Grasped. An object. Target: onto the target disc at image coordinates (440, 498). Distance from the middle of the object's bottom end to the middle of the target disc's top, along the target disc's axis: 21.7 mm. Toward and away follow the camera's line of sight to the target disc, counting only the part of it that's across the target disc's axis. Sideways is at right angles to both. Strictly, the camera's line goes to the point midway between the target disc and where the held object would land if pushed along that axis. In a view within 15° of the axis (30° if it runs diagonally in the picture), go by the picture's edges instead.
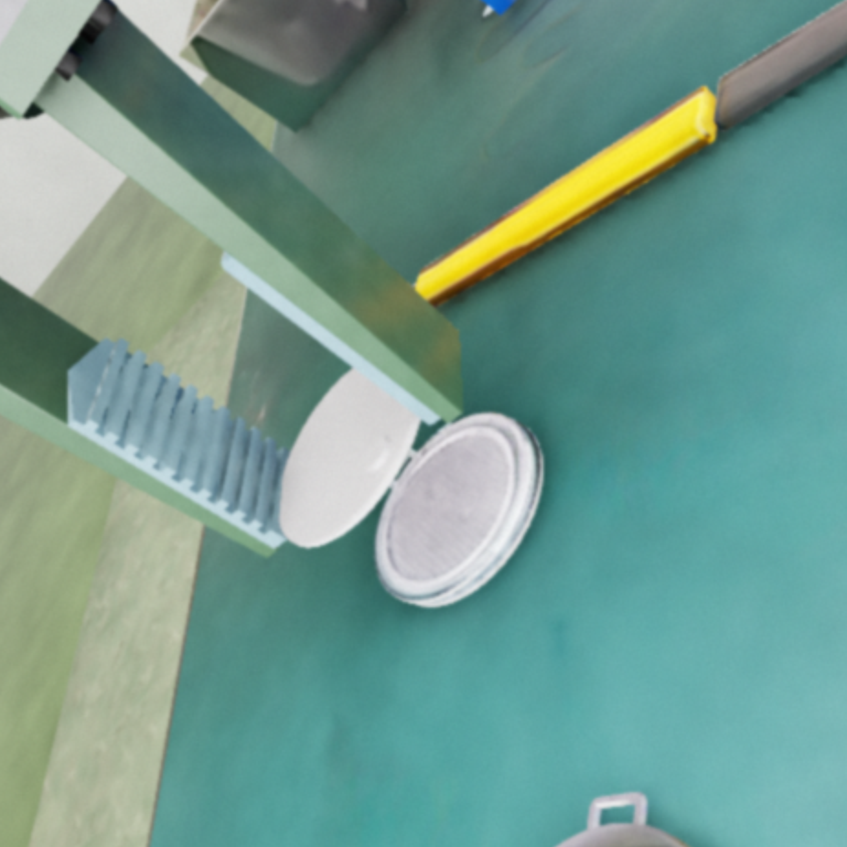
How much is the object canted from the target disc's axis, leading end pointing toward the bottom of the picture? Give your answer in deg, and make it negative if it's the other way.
-1

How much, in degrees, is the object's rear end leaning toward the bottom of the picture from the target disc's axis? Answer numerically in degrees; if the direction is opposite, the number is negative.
1

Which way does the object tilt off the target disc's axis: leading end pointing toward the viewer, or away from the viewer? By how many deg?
Toward, 1 deg

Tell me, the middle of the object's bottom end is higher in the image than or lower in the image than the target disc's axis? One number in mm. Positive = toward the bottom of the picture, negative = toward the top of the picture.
-0.5

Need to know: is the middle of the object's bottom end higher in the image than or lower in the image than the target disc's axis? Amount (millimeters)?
Higher, 0.5 mm

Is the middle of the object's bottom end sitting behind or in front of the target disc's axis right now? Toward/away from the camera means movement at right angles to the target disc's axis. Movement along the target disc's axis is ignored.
Behind

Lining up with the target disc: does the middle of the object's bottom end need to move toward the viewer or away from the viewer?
Toward
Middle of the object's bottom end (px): (354, 438)
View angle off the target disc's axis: 56 deg
